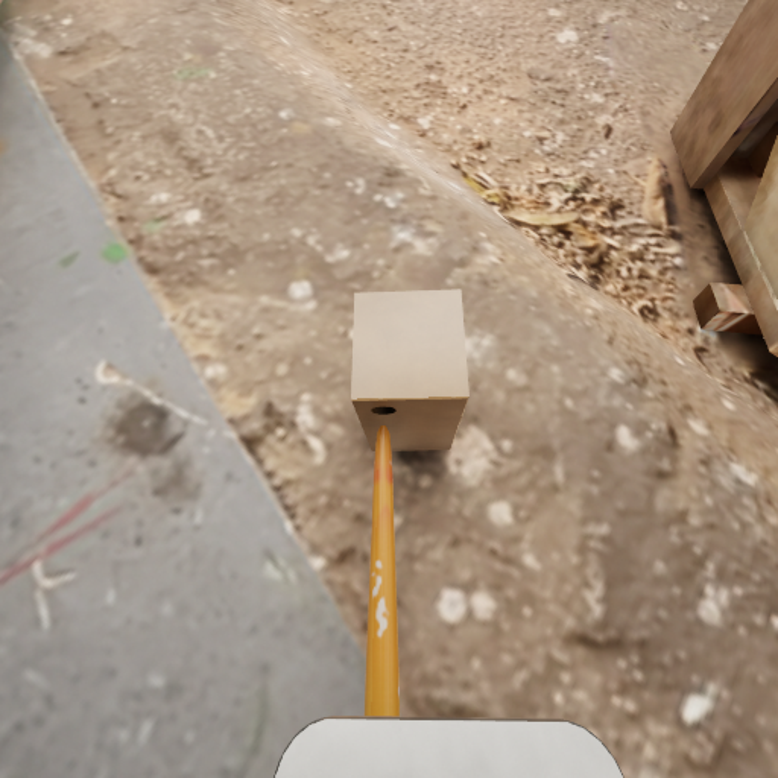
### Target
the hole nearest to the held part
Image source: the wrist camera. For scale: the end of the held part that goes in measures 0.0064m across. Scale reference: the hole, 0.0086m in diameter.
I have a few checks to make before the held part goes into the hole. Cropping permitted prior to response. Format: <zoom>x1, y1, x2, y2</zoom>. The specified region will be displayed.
<zoom>310, 370, 470, 530</zoom>
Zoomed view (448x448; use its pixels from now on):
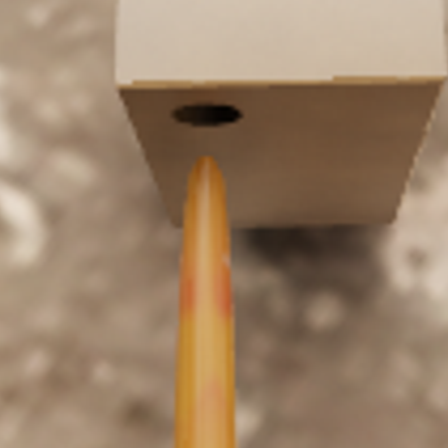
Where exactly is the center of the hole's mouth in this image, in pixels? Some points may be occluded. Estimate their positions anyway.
(206, 115)
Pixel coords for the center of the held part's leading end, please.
(206, 158)
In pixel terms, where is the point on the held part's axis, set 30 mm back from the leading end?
(205, 400)
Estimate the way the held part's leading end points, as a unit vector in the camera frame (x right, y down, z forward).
[0.00, -0.93, 0.37]
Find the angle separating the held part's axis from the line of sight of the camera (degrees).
73°
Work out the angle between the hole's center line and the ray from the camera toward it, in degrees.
71°
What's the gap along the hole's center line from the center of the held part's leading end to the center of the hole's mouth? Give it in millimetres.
3 mm
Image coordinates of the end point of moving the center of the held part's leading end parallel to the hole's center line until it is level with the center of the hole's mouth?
(206, 134)
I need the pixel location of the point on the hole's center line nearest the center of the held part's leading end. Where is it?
(206, 139)
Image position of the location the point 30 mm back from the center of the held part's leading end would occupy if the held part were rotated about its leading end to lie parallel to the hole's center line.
(205, 400)
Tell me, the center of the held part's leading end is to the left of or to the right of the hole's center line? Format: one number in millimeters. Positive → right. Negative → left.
0
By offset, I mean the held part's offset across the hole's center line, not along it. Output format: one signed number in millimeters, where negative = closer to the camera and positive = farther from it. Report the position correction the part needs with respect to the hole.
-8
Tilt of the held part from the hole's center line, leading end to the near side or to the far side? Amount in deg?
0°
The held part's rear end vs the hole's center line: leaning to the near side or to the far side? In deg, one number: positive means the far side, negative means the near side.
0
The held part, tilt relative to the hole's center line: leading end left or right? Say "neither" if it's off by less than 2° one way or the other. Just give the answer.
neither
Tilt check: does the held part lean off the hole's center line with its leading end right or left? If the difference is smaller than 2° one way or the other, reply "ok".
ok
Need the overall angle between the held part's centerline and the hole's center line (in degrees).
0°
